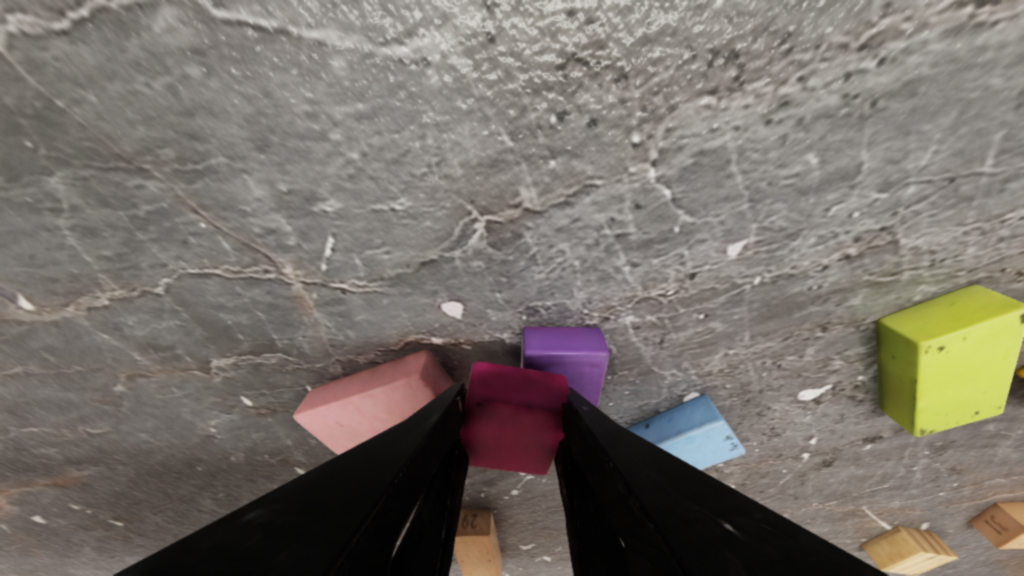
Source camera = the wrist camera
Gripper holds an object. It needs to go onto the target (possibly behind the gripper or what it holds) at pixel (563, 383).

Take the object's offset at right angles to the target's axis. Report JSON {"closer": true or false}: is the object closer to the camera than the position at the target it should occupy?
{"closer": true}

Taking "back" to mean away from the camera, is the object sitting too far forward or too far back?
too far forward

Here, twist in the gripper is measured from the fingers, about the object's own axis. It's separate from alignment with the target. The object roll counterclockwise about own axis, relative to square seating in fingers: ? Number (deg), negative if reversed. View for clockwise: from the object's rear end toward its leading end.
-12
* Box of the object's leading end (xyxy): [460, 358, 567, 435]

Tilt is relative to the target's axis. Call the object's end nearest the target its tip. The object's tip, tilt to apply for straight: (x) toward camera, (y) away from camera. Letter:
x

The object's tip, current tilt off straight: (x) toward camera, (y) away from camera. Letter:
y

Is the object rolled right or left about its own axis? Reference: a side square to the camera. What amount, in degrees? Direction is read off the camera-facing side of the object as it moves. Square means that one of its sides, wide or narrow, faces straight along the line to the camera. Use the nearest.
Right, 11 degrees
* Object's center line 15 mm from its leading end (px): [510, 440]
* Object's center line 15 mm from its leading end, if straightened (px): [510, 441]
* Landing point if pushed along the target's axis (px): [511, 377]
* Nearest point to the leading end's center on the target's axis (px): [567, 405]
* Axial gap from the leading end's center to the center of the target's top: 10.1 mm
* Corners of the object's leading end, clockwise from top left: [473, 358], [567, 374], [543, 435], [460, 423]
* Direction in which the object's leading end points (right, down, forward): [0.00, -0.48, 0.88]
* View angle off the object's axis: 48 degrees
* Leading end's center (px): [511, 400]

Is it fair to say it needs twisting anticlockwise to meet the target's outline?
Yes

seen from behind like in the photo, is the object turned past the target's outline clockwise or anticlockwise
clockwise
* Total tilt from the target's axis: 2 degrees
